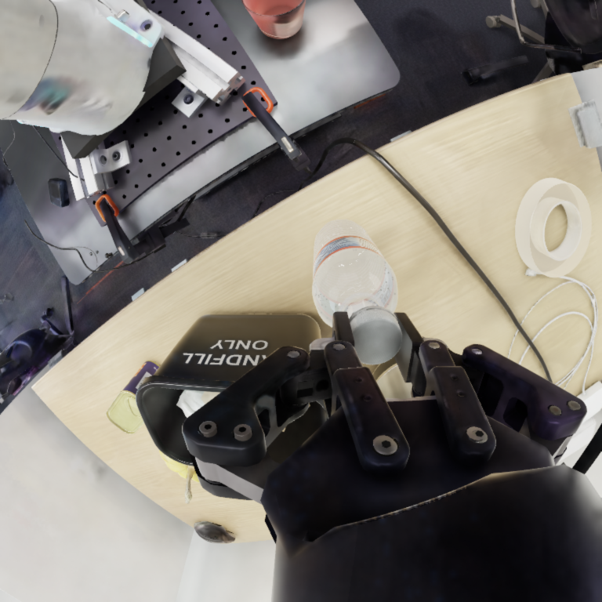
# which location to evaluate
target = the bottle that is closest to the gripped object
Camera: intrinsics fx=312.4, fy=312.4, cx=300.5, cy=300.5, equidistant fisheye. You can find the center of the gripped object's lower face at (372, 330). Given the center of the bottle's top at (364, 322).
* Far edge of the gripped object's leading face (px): (378, 352)
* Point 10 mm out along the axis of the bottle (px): (366, 331)
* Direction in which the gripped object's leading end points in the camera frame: [0.04, -0.42, 0.91]
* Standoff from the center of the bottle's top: 28 mm
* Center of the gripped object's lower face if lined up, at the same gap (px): (371, 348)
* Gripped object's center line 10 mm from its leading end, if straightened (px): (375, 340)
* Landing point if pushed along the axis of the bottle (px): (364, 306)
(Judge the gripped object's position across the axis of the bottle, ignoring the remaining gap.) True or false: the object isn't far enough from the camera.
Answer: True
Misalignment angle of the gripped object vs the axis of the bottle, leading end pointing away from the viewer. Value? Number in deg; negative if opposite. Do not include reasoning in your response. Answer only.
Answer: 0
